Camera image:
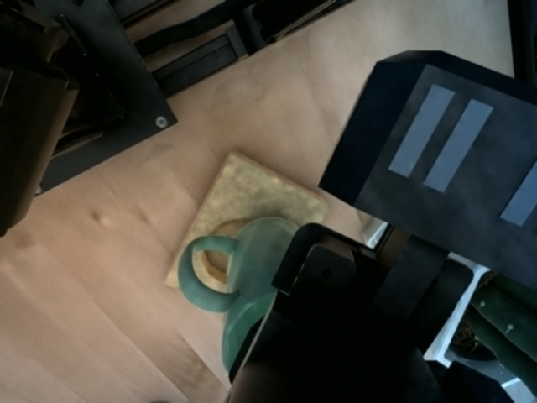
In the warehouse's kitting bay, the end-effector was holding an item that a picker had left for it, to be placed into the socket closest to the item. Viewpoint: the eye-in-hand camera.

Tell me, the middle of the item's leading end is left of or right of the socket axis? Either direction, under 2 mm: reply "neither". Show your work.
Leading end at (268, 251), socket at (241, 253)
Gap along the axis ≈ 9.7 mm
Pushed straight in, it lands at (266, 245)
Its miss has a component of 26.4 px right
Scale that way ≈ 1.08 px/mm
Offset = 26.4 / 1.08 = 24.4 mm
So: right
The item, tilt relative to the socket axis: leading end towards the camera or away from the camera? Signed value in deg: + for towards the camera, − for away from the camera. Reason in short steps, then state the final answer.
Leading end at (268, 251)
50 mm back along its center line: (279, 287)
If it were straight, that would be at (278, 286)
The difference has a component of 0.8 px away from the camera
At about 1.11 px/mm, that's 0.8 / 1.11 = 0.7 mm
Its rear end leans asin(0.7 / 50) = 1° that way, so its leading end points towards the camera
So: +1
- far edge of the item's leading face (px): (273, 281)
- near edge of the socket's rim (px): (233, 218)
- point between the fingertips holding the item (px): (324, 268)
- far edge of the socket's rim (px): (248, 285)
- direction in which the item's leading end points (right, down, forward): [-0.16, -0.36, 0.92]
